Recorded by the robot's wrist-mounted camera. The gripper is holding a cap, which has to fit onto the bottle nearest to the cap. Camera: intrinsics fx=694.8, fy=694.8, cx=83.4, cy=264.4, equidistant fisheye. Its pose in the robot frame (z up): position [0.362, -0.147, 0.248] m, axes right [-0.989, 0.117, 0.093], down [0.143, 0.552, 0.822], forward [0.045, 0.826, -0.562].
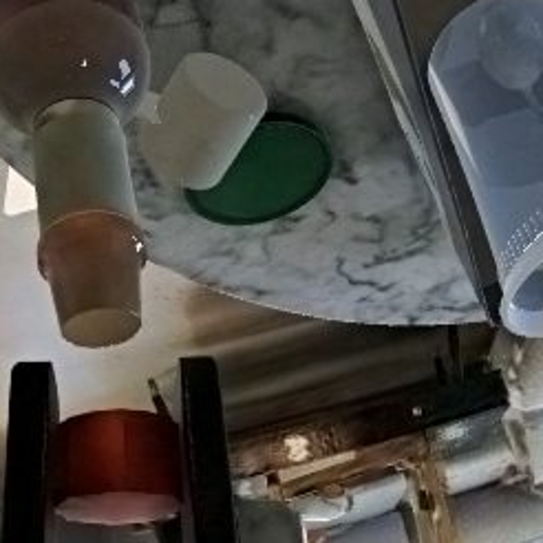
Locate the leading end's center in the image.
(116, 434)
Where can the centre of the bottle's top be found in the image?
(101, 329)
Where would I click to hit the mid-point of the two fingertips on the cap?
(112, 381)
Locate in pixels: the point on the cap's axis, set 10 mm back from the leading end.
(117, 485)
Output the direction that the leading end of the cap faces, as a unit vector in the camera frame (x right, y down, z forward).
[0.00, -0.82, 0.58]
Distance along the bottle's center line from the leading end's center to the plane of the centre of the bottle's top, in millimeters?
28.8 mm
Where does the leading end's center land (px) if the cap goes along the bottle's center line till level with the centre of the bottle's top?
(100, 304)
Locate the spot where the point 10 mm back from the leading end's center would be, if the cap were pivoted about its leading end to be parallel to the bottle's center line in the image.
(122, 485)
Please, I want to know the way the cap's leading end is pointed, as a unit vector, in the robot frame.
[-0.09, 0.02, -1.00]
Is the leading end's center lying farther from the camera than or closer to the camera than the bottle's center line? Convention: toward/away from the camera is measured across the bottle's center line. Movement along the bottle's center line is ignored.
Closer
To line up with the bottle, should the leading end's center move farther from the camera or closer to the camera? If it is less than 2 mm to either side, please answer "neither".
Farther
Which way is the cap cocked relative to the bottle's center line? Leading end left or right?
Right
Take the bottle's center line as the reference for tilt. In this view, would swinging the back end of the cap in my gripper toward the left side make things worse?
Yes
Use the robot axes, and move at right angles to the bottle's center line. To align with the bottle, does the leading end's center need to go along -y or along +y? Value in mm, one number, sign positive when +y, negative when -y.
10.9
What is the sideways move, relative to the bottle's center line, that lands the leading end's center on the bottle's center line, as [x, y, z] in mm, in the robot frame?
[0.8, 10.9, 0.0]
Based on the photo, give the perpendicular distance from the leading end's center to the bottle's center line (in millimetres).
10.9 mm
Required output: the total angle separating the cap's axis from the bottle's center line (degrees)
5°
